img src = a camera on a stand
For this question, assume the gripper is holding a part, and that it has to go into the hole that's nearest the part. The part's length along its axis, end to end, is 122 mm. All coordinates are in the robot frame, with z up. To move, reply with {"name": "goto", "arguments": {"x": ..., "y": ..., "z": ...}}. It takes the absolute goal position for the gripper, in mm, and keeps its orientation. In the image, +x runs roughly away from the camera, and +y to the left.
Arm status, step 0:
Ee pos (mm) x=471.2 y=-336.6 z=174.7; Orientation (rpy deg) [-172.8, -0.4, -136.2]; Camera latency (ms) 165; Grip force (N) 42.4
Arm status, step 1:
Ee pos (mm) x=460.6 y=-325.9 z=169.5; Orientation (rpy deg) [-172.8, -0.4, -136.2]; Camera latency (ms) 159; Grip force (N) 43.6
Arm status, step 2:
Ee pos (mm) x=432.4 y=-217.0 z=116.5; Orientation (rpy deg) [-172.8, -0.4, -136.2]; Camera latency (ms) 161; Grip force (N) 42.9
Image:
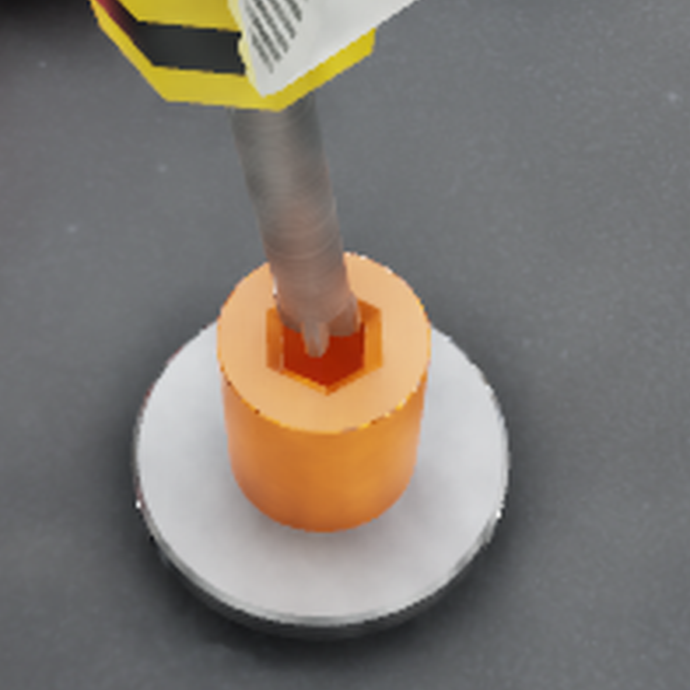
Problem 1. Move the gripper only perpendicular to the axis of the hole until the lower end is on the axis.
{"name": "goto", "arguments": {"x": 432.2, "y": -217.3, "z": 116.5}}
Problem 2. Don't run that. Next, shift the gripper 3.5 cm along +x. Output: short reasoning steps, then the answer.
Now at x=432.4 y=-217.0 z=116.5
Move by x=35.0 y=0.0 z=0.0
x: 432.4 + 35.0 = 467.4
y: -217.0 + 0.0 = -217.0
z: 116.5 + 0.0 = 116.5
Answer: {"name": "goto", "arguments": {"x": 467.4, "y": -217.0, "z": 116.5}}
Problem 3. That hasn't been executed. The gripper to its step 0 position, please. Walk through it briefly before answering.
Now at x=432.4 y=-217.0 z=116.5
Move by x=38.8 y=-119.6 z=58.2
x: 432.4 + 38.8 = 471.2
y: -217.0 - 119.6 = -336.6
z: 116.5 + 58.2 = 174.7
Answer: {"name": "goto", "arguments": {"x": 471.2, "y": -336.6, "z": 174.7}}
